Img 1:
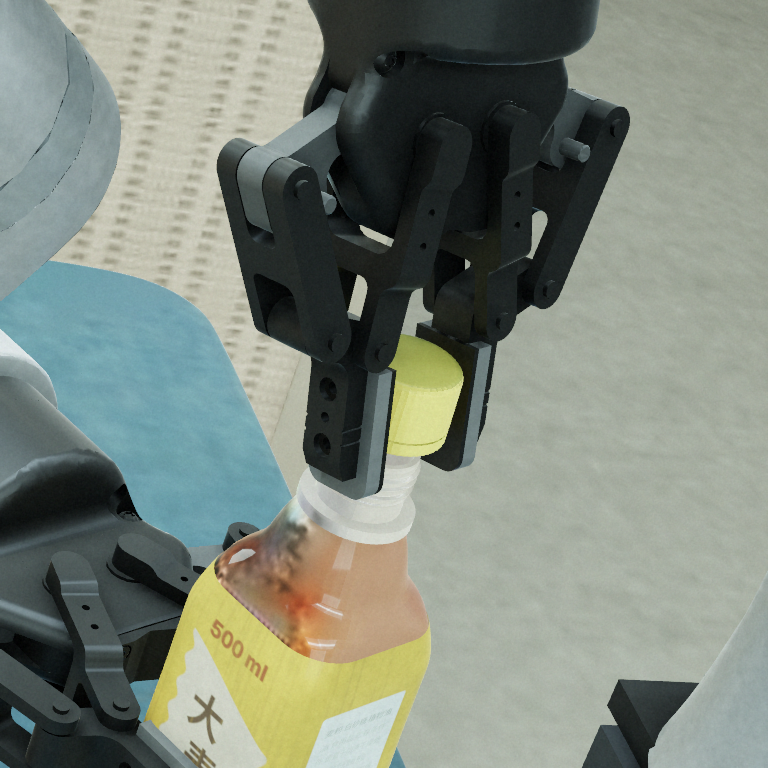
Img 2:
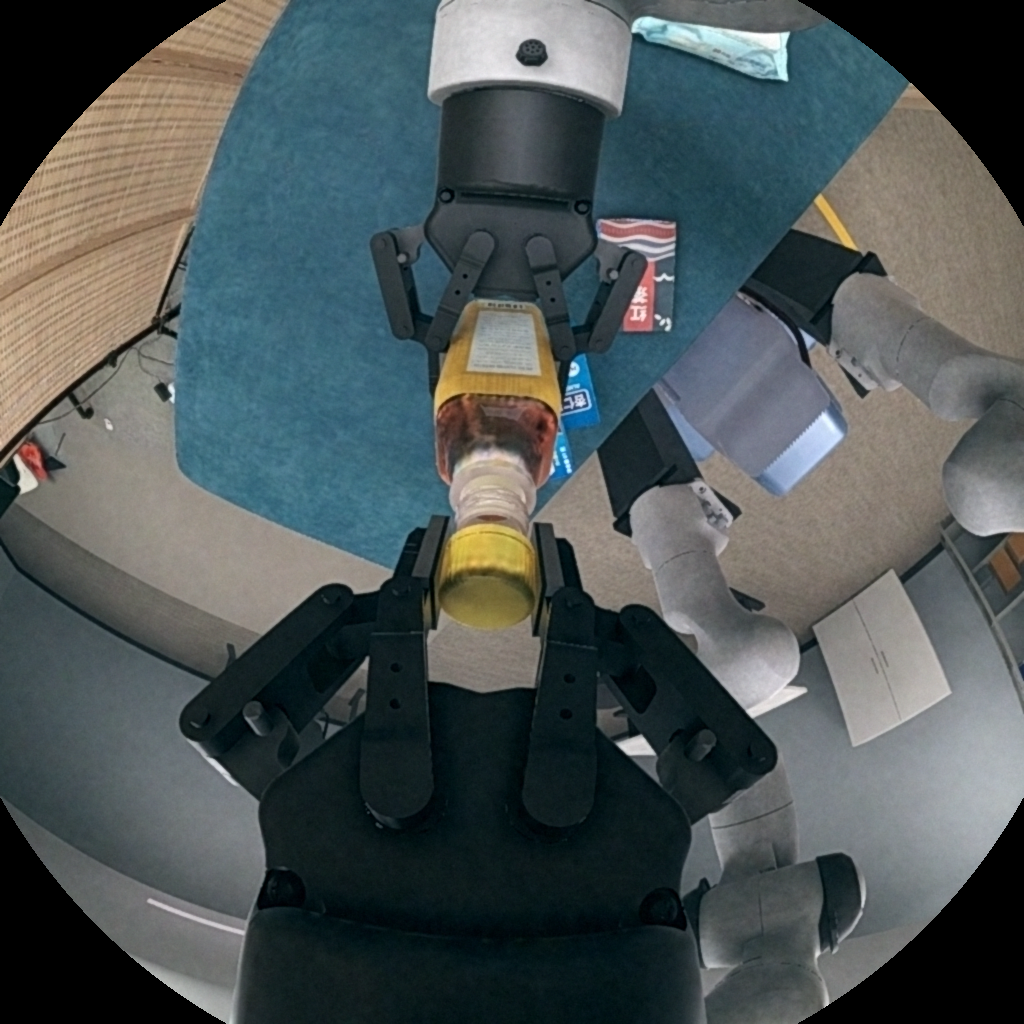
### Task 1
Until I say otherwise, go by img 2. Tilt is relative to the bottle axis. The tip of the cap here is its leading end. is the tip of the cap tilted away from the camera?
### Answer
yes
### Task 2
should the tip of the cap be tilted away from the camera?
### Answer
no
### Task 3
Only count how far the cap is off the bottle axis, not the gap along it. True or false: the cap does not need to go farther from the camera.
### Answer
True
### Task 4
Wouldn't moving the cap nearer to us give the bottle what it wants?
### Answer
Yes
